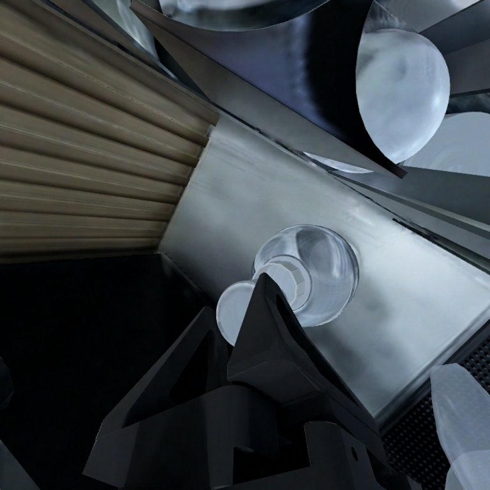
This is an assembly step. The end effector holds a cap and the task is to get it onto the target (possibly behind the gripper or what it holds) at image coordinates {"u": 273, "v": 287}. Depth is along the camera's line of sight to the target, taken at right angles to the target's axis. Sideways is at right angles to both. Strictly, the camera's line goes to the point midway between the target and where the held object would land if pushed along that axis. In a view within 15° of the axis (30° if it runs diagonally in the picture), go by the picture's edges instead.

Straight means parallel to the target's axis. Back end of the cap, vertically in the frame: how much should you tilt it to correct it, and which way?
8°, down
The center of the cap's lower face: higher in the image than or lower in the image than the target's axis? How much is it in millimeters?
Lower, 10.5 mm
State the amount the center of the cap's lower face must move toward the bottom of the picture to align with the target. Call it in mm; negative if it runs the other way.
-10.5
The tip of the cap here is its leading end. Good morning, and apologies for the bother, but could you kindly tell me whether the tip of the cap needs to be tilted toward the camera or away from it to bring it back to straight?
Toward
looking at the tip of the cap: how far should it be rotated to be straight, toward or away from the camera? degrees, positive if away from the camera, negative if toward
-7°
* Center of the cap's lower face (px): [258, 311]
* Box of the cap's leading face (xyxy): [230, 278, 290, 346]
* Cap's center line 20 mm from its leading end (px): [244, 313]
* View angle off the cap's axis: 25°
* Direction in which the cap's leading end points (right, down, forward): [0.47, 0.15, 0.87]
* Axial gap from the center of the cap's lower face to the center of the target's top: 23.7 mm
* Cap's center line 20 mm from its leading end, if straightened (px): [242, 320]
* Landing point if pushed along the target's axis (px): [274, 303]
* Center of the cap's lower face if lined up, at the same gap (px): [258, 293]
